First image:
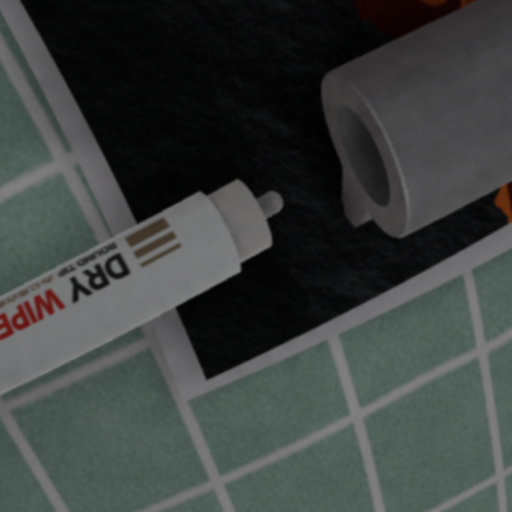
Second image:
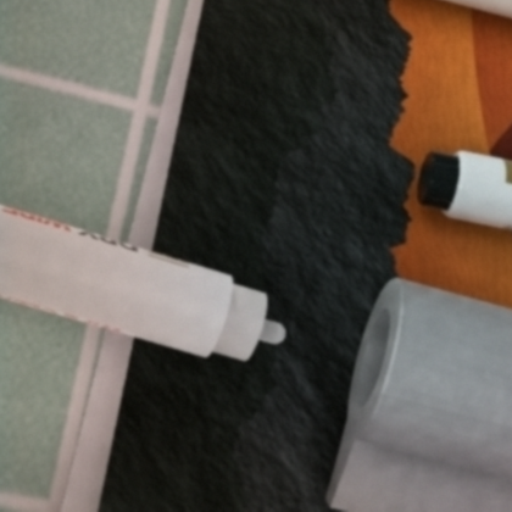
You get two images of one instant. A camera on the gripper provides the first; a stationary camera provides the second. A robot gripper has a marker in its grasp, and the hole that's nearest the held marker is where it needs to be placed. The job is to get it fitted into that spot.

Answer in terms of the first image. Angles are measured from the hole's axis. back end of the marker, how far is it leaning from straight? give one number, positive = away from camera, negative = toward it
-5°

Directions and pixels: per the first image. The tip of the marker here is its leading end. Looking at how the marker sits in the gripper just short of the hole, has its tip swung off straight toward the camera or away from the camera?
Its tip has swung 5° away from the camera.

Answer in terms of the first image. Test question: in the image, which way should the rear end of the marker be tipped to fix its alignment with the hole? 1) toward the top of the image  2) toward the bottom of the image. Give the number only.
1

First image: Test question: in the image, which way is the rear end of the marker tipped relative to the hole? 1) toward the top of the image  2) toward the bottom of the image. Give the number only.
2
